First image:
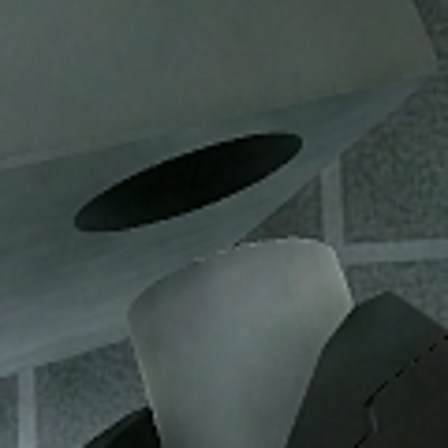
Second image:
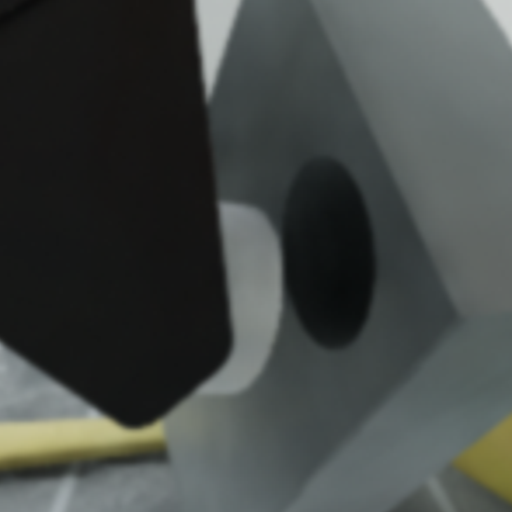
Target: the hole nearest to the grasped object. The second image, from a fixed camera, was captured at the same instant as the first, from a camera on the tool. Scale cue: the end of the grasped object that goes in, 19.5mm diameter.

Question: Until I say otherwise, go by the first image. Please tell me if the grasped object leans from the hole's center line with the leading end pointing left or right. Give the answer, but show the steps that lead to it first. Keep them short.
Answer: Leading end at (231, 287)
10 mm back along its center line: (264, 393)
If it were straight, that would be at (270, 394)
The difference has a component of 6.1 px left
At about 11.65 px/mm, that's 6.1 / 11.65 = 0.5 mm
Its rear end leans asin(0.5 / 10) = 3° that way, so its leading end points right
So: Right
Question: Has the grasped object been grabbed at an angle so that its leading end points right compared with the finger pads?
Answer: Yes
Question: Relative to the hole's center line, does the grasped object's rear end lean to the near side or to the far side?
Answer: Near side
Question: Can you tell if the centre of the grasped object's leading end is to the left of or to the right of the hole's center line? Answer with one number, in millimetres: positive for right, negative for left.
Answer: 0.3
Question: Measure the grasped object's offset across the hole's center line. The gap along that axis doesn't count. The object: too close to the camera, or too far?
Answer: Too far
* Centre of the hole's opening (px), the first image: (189, 184)
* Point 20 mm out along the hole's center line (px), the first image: (270, 404)
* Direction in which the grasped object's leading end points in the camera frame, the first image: [-0.31, -0.88, 0.37]
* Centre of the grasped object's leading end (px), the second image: (239, 298)
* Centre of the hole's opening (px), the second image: (323, 253)
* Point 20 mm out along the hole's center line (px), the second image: (134, 268)
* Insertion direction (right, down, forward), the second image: [0.89, -0.06, 0.45]
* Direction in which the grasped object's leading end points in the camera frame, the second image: [0.87, 0.13, 0.48]
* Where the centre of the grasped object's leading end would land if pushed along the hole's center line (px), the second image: (317, 290)
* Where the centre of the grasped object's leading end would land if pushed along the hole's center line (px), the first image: (196, 194)
